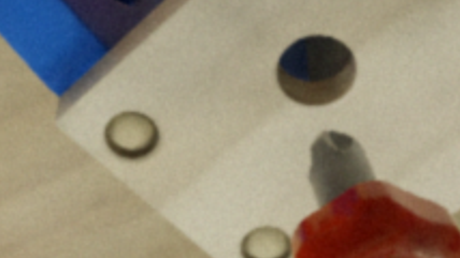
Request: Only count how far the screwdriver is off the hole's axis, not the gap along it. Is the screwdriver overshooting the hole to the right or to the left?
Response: right

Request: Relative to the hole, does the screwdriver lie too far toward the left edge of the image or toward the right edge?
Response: It lies too far toward the right edge.

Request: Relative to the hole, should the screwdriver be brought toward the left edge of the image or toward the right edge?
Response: It should be brought toward the left edge.

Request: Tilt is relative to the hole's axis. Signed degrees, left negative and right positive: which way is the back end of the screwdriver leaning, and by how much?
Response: +5.2°

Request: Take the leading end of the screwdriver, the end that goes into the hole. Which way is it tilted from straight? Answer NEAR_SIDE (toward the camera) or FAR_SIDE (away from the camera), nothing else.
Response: FAR_SIDE

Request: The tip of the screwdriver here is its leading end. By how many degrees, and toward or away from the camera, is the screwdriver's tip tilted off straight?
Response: 11.8 degrees, away from the camera.

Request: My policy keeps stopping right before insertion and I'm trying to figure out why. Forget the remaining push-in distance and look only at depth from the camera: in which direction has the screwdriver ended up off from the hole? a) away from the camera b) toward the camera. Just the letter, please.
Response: a

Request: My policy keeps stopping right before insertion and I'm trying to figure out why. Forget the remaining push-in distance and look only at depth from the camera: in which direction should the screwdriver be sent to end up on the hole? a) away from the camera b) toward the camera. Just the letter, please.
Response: b
